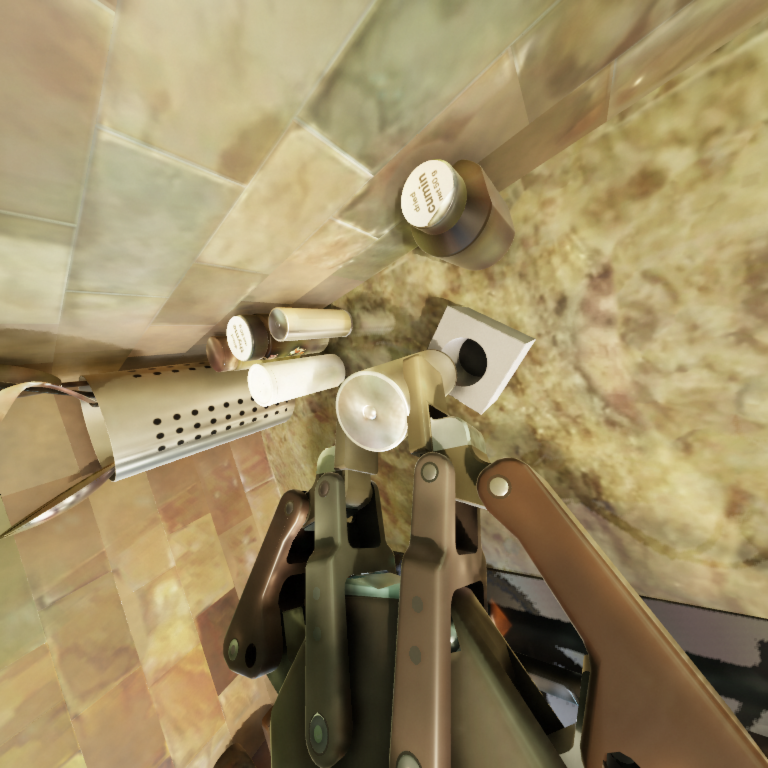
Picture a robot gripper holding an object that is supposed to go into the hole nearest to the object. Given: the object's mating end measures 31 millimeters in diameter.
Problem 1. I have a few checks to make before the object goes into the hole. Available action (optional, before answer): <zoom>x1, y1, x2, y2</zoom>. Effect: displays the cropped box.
<zoom>260, 260, 560, 560</zoom>
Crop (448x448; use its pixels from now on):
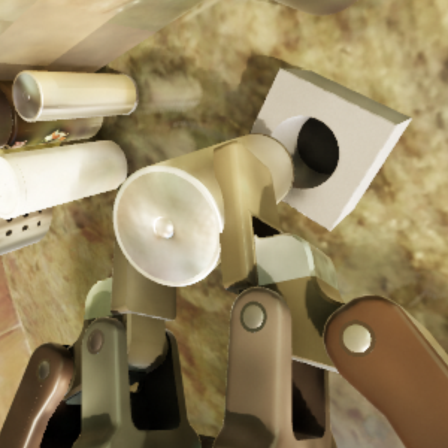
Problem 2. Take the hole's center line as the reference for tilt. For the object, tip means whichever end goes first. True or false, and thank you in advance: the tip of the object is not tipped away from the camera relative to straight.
False
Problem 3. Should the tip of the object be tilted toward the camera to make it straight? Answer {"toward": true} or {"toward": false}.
{"toward": true}
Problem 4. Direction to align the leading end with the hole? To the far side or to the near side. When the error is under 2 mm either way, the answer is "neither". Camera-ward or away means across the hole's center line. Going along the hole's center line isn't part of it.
Near side
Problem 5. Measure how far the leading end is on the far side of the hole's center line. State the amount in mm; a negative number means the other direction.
10.4
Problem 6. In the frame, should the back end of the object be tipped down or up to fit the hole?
up
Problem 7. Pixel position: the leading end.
[256, 170]
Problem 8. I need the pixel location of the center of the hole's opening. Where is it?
[301, 153]
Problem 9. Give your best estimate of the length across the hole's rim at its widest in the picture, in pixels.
74 px
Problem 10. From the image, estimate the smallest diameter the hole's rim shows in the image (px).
71 px
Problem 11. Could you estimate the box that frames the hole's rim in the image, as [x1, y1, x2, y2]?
[267, 115, 339, 188]
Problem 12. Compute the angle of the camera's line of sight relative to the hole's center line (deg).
21 degrees
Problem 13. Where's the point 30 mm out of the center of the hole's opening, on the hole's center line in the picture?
[274, 162]
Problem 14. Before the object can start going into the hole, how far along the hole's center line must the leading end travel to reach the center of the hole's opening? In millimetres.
26.1 mm
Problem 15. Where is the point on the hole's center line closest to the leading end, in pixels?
[278, 161]
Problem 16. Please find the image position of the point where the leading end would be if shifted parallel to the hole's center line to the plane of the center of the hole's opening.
[281, 161]
